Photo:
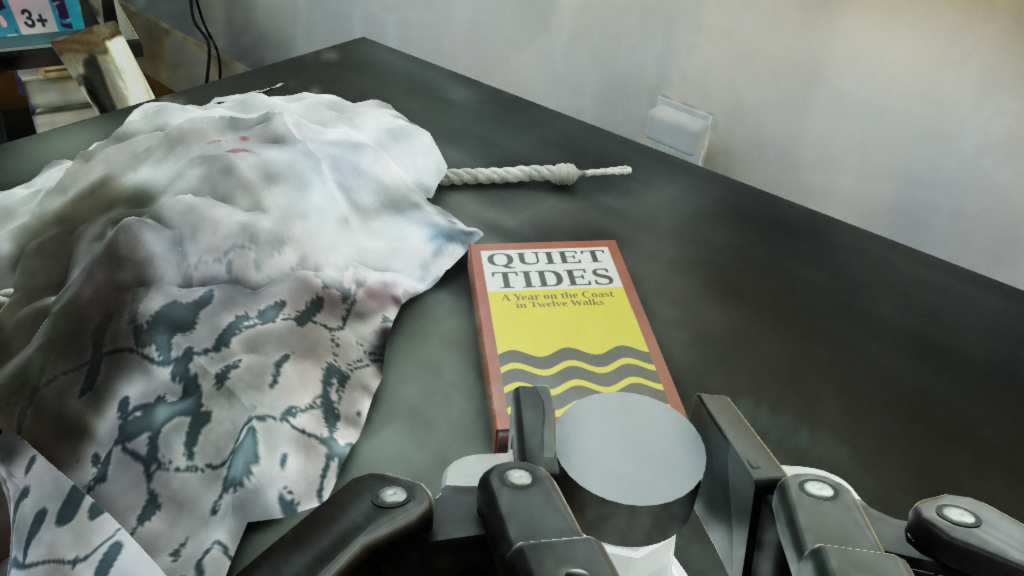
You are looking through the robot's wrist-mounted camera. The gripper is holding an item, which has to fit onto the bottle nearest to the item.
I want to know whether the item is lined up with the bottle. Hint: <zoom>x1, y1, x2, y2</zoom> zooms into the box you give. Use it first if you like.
<zoom>500, 356, 720, 576</zoom>
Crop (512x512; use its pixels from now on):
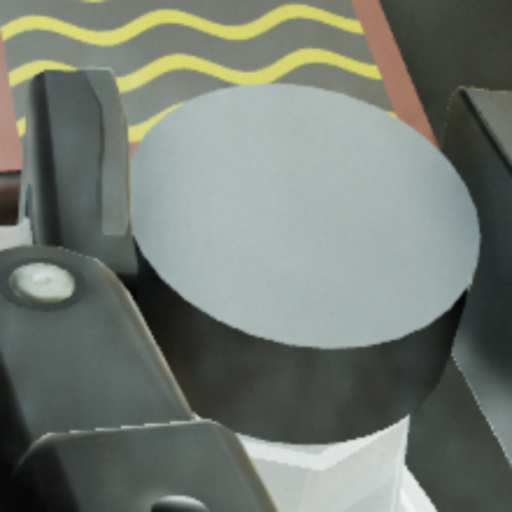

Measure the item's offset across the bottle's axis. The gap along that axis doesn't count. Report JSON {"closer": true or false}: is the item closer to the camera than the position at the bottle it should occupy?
{"closer": false}

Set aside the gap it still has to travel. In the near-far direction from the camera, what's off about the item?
It's too far from the camera.

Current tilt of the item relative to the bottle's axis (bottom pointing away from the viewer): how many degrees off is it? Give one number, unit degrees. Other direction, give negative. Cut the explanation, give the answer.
-0.4

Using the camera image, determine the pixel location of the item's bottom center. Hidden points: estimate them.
(280, 301)

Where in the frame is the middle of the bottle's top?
(275, 347)

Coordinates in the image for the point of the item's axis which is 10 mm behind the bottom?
(297, 222)

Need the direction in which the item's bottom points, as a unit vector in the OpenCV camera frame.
[-0.06, 0.81, 0.58]

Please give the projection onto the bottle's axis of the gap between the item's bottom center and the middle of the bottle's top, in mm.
1.9

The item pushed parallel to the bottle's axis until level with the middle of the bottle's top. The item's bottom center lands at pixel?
(277, 315)

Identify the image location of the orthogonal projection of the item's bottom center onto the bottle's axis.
(278, 333)

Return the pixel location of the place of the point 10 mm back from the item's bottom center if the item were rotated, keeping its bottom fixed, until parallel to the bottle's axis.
(299, 223)
